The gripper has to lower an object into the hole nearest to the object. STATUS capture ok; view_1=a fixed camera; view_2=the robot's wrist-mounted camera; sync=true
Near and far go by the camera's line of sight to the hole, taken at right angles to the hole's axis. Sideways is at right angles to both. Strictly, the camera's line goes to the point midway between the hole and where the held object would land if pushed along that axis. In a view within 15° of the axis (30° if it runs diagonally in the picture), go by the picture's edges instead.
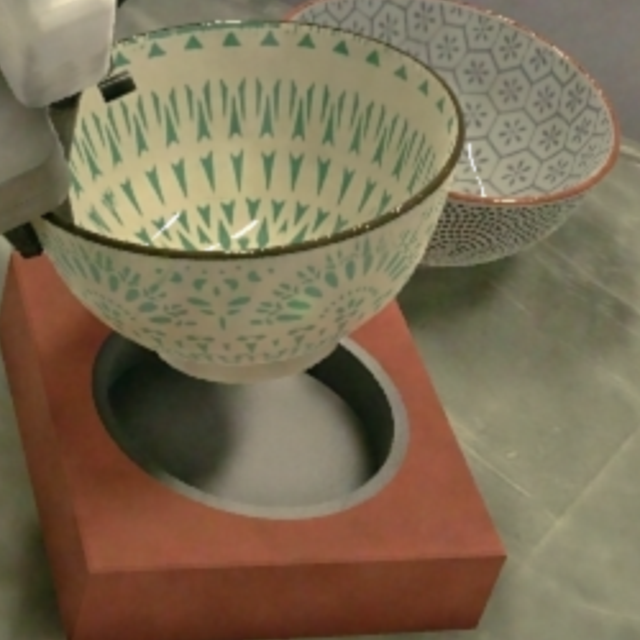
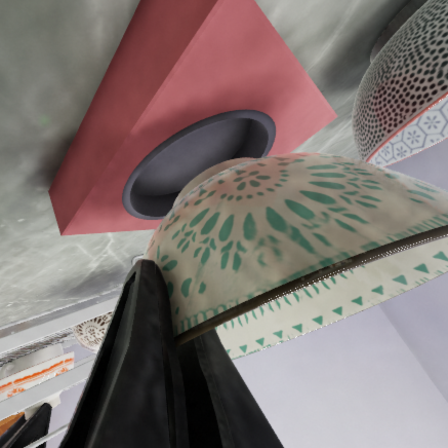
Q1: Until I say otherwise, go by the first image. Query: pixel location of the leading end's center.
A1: (247, 325)

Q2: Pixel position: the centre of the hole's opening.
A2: (252, 401)

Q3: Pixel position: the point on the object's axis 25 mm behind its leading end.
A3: (242, 248)

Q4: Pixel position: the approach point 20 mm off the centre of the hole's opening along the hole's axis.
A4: (268, 346)

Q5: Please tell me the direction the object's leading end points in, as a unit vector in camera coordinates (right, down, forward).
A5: [0.01, 0.82, 0.57]

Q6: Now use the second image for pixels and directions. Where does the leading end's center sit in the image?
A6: (222, 201)

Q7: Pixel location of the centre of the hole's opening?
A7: (199, 178)

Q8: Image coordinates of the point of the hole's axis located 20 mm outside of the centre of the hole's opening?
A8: (215, 208)

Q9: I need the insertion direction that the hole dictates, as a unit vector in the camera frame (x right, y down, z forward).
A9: [-0.39, -0.87, 0.30]

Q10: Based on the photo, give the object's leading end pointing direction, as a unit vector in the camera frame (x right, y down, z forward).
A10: [-0.28, -0.79, 0.55]

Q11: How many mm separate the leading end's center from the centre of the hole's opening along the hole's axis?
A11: 20.9 mm

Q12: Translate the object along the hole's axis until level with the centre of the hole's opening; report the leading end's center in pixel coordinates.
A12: (204, 168)

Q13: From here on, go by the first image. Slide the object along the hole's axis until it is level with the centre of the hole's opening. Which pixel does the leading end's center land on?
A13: (231, 382)

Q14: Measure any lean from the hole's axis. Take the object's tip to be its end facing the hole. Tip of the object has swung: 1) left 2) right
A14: 2

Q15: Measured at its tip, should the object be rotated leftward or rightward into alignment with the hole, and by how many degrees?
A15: Leftward, 16°

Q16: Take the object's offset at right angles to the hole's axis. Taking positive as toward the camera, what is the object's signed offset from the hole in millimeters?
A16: -5.1 mm

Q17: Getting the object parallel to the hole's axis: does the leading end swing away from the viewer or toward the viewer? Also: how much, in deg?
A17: 1° away
